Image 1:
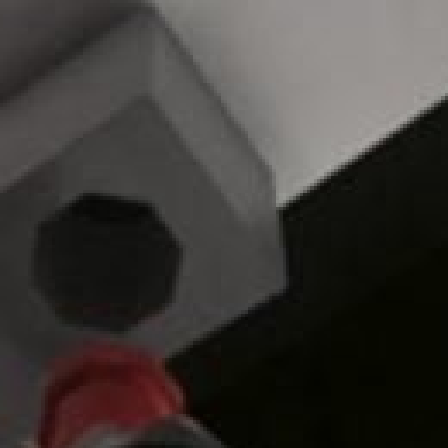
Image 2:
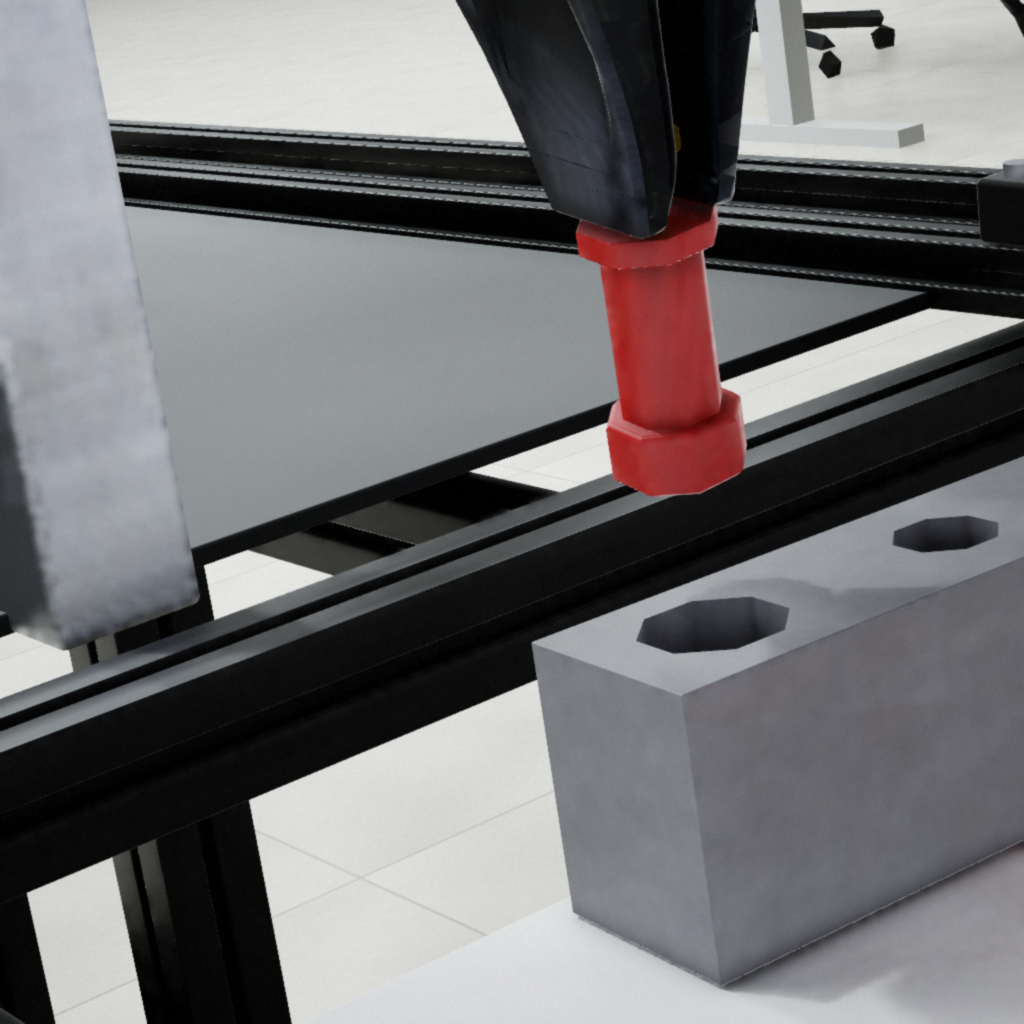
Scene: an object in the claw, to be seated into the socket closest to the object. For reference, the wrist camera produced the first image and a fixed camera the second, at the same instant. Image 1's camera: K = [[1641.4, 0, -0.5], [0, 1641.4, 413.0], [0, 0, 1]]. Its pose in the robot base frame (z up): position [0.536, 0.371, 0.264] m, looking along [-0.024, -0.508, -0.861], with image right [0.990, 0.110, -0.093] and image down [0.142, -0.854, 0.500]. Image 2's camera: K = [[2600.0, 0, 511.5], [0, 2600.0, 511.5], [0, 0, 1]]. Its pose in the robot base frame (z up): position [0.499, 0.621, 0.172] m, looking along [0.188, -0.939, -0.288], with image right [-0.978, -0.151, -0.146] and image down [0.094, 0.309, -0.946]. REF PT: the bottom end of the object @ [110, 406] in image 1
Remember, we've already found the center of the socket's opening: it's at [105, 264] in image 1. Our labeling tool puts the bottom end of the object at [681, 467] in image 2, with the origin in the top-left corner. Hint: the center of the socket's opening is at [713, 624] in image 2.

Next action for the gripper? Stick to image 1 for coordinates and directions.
Tilt the object's back end 11° to the far side, pivoting on its leading end. Shift the object 2.3 mm left and 12.1 mm to the near side. Then slide it straight in.
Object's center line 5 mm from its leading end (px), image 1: [109, 418]
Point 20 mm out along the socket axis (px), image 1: [100, 326]
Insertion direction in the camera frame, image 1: [0.09, -0.50, 0.86]
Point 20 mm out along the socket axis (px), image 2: [695, 493]
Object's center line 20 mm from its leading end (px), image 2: [663, 344]
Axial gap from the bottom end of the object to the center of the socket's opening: 20.4 mm
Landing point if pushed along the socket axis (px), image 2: [698, 598]
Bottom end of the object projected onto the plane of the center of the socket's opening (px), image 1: [114, 339]
